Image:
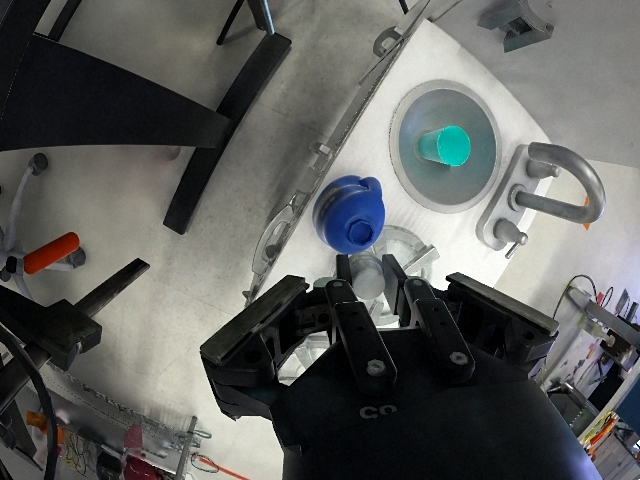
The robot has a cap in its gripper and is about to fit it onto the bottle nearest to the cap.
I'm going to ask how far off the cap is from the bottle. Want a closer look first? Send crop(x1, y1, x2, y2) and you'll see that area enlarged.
crop(320, 200, 420, 300)
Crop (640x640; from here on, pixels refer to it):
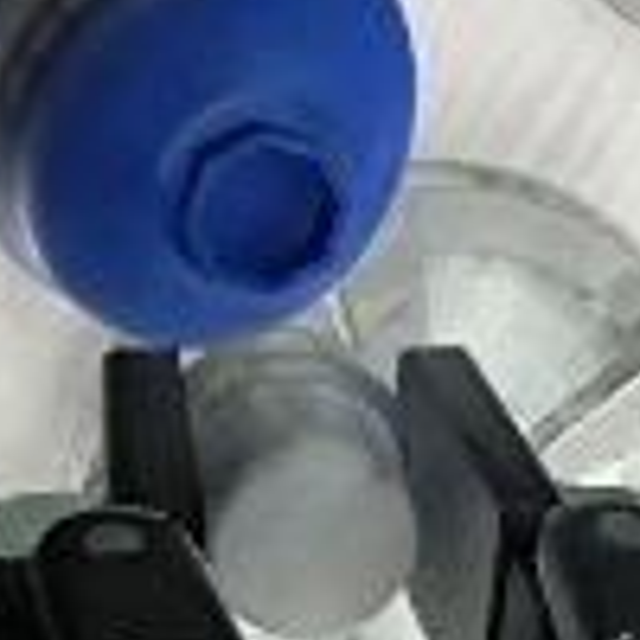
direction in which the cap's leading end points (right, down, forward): [-0.01, -0.32, 0.95]
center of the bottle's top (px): (269, 216)
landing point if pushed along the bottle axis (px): (212, 333)
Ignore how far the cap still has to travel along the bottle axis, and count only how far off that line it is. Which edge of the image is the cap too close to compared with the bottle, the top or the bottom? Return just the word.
bottom
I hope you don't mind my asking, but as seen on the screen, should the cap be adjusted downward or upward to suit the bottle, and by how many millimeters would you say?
Upward, 14 mm
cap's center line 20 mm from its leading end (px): (309, 531)
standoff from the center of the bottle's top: 31 mm
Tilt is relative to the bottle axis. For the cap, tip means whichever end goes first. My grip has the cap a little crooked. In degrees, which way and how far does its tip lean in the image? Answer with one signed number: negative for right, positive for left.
-5°
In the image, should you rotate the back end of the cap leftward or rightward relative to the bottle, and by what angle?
Rightward, 5°
